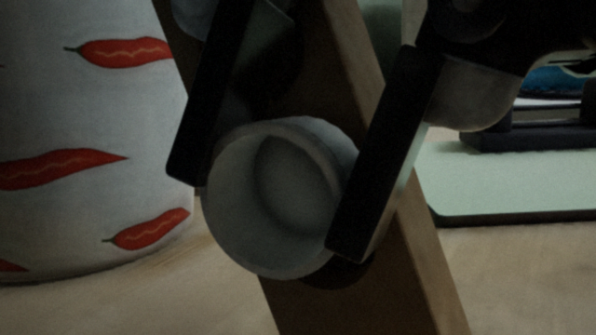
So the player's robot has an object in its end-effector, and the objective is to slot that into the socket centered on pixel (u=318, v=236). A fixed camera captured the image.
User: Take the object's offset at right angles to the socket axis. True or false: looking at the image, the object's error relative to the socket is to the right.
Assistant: True

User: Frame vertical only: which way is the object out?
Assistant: Toward the top

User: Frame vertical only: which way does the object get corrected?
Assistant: Toward the bottom

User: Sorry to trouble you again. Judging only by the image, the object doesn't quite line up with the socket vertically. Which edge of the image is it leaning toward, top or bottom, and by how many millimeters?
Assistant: Top, 19.8 mm
